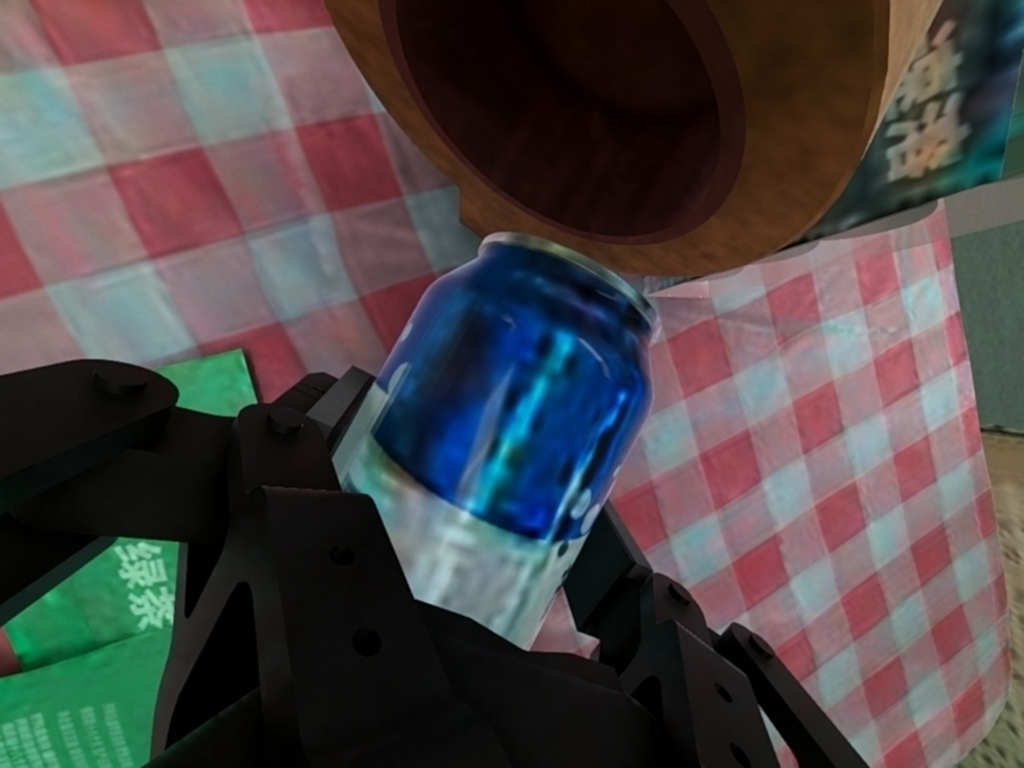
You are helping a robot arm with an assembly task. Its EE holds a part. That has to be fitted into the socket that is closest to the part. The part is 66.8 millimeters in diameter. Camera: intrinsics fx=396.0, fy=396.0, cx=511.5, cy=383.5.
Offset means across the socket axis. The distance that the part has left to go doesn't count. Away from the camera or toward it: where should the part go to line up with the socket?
Toward it
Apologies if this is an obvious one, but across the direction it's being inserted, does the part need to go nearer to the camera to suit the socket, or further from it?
nearer
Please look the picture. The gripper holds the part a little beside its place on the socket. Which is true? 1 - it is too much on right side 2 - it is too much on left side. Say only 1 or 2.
1
